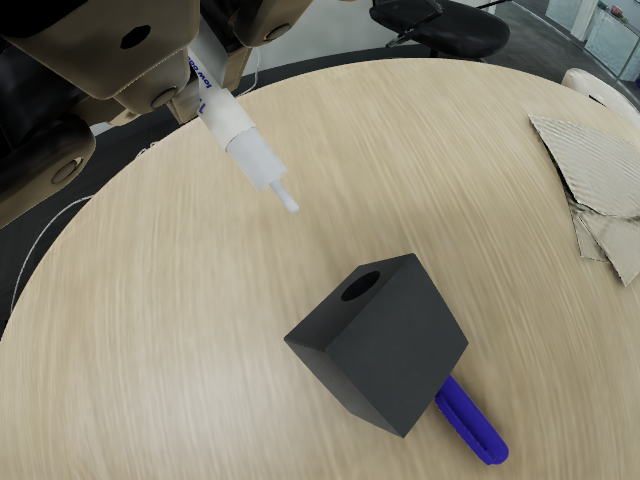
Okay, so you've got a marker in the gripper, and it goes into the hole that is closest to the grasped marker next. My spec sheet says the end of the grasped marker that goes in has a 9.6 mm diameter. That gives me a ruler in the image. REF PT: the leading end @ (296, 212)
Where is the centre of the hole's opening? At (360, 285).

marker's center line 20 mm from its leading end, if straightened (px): (252, 152)
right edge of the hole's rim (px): (379, 271)
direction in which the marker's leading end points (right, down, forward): [0.60, 0.79, 0.10]
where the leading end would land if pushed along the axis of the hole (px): (352, 288)
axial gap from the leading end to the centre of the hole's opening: 26 mm
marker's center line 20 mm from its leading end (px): (252, 153)
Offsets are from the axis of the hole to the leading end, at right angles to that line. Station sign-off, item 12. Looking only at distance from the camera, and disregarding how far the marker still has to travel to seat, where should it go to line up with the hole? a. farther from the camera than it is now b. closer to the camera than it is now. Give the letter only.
b
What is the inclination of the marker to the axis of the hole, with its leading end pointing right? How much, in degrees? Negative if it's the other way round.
1
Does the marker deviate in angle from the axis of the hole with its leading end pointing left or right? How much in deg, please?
1° right
